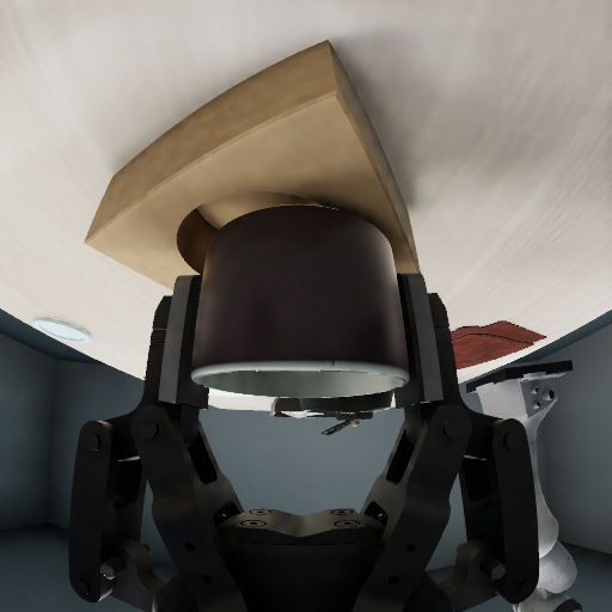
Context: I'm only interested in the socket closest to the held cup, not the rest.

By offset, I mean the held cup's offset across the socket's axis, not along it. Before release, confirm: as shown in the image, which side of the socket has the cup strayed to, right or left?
Right
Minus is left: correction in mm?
-10.9 mm
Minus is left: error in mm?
10.9 mm
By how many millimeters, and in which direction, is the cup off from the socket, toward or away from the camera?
3.2 mm toward the camera
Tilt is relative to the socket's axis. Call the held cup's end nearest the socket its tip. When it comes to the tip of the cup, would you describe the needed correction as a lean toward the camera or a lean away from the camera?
Away
